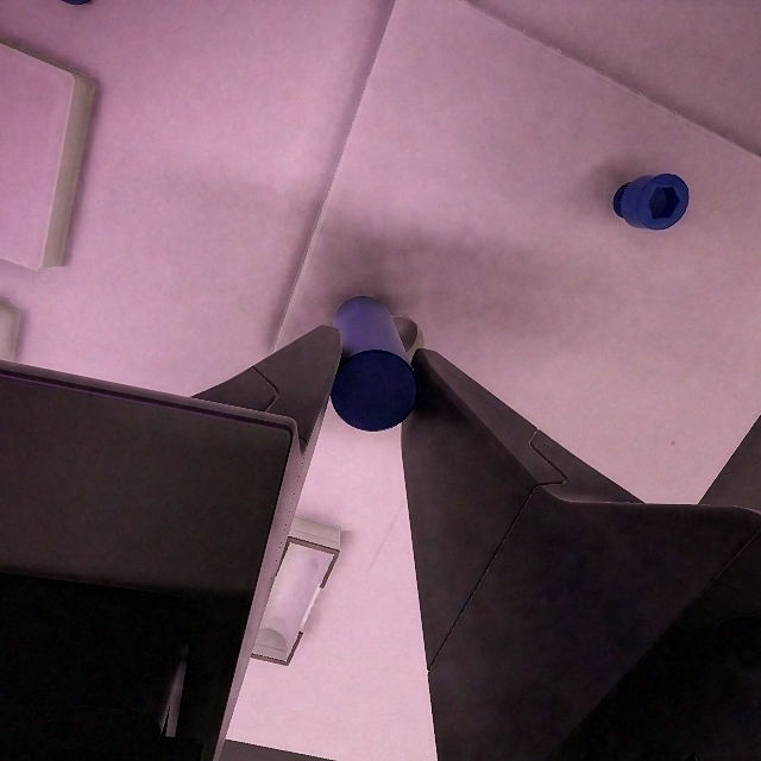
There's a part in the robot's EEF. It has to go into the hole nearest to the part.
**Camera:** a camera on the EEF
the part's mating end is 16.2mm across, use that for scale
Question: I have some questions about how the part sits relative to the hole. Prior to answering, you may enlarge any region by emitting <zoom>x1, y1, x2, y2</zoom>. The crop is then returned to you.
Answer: <zoom>270, 240, 470, 440</zoom>
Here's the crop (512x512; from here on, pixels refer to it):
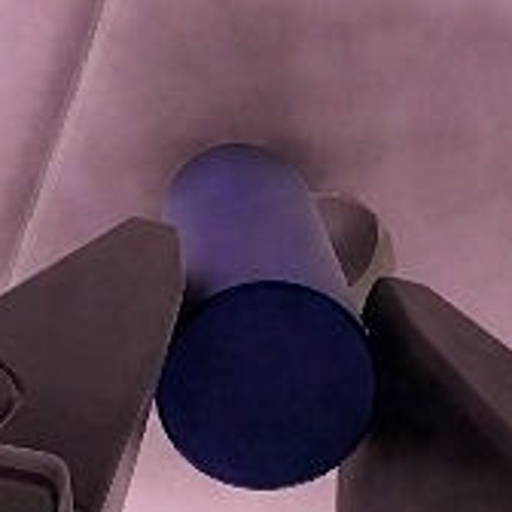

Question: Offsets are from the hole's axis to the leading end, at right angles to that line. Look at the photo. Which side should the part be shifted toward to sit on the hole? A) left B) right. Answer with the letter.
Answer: B

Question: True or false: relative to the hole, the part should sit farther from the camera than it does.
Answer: True

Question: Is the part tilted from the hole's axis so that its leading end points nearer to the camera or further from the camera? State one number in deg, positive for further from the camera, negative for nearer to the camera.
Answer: 0

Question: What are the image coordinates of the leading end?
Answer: x=238, y=217

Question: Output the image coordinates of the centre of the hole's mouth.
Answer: x=319, y=267

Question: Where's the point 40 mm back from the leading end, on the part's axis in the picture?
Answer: x=258, y=341

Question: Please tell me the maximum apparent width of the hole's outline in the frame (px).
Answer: 151 px

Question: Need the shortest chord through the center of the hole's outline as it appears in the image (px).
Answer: 143 px

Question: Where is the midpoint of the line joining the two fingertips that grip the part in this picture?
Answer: x=240, y=308

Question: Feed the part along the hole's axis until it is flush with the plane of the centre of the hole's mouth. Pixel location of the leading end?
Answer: x=237, y=212
